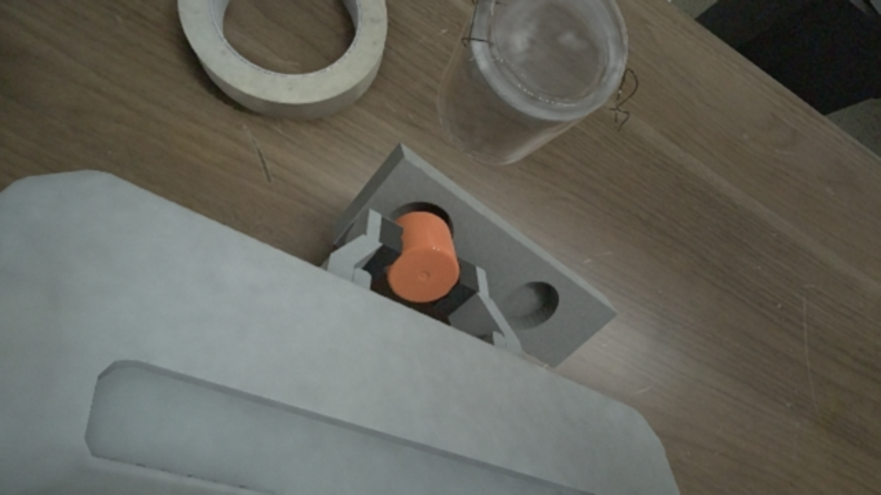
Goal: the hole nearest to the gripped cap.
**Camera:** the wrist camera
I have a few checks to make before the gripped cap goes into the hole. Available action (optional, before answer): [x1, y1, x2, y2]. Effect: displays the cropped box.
[330, 170, 470, 310]
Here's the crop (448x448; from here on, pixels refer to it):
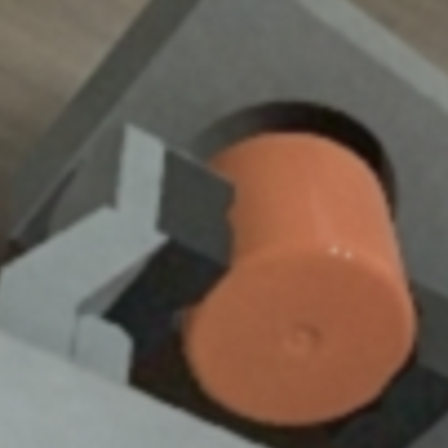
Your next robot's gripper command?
Tilt the gripped cap's tail end 4° to the right, pivoting on its leading end. Then slide it straight in.
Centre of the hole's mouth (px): (281, 207)
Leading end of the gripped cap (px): (283, 223)
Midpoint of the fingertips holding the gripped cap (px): (282, 251)
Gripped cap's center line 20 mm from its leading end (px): (297, 318)
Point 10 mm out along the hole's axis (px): (292, 248)
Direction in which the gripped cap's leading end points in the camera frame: [-0.13, -0.57, 0.81]
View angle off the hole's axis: 32°
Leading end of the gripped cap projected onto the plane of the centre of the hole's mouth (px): (278, 206)
